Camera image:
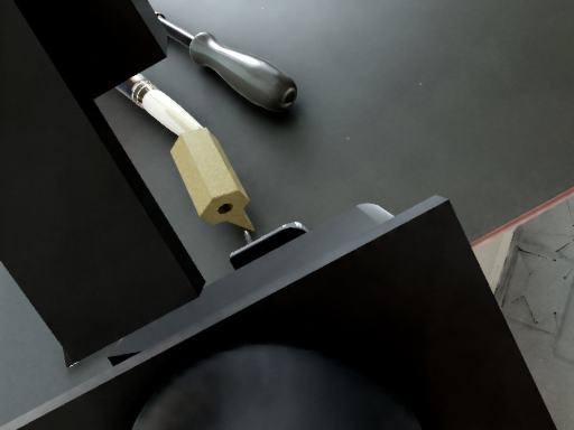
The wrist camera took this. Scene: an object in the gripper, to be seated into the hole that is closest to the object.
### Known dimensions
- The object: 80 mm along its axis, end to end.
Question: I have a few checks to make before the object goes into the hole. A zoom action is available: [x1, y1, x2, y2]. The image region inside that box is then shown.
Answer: [170, 150, 290, 270]
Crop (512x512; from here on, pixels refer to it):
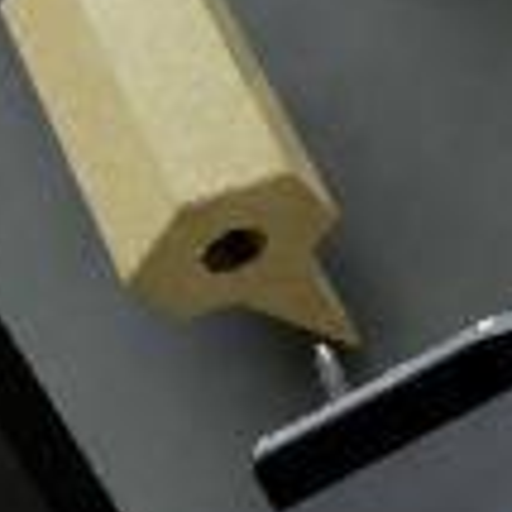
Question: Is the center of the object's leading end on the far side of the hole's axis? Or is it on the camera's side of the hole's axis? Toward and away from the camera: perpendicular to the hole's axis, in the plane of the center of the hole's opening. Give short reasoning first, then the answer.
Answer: Leading end at (319, 344), hole at (234, 250)
Gap along the axis ≈ 20.1 mm
Pushed straight in, it lands at (247, 202)
Its miss has a component of 36.9 px towards the camera
Scale that way ≈ 4.71 px/mm
Offset = 36.9 / 4.71 = 7.8 mm
Answer: Camera's side
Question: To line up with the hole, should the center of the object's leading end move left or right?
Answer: Left
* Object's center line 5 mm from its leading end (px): (335, 380)
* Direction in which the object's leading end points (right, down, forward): [-0.40, -0.74, 0.54]
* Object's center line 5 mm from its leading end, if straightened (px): (338, 382)
